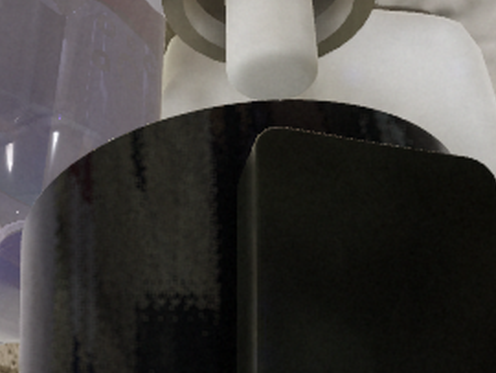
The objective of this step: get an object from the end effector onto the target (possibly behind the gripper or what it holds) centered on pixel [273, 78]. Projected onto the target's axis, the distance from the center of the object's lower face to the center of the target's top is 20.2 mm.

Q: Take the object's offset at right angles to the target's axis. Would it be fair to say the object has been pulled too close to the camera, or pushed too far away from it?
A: pushed
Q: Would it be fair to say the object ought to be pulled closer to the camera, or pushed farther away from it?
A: pulled
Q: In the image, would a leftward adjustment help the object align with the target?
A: No
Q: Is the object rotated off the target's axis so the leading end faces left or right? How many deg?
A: 7 deg left
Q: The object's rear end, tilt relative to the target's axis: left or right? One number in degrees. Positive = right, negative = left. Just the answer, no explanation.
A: 7
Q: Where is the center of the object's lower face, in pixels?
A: (245, 235)
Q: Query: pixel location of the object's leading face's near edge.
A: (234, 101)
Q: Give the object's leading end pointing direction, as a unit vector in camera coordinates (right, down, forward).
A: [-0.12, -0.77, 0.63]
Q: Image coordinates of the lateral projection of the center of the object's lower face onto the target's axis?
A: (281, 215)
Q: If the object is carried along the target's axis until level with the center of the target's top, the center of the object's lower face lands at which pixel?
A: (241, 100)
